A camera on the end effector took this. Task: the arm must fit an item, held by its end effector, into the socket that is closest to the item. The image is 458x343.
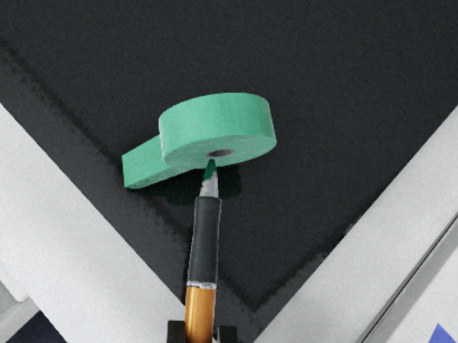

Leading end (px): (211, 159)
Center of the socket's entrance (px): (219, 153)
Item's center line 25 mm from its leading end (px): (207, 214)
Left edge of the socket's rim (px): (208, 155)
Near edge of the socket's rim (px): (219, 150)
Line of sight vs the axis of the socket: 75 degrees
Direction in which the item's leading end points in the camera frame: [0.09, -0.93, 0.36]
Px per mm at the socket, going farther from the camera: 0.6
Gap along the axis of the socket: 2.4 mm
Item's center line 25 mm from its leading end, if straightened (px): (220, 214)
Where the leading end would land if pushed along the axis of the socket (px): (211, 154)
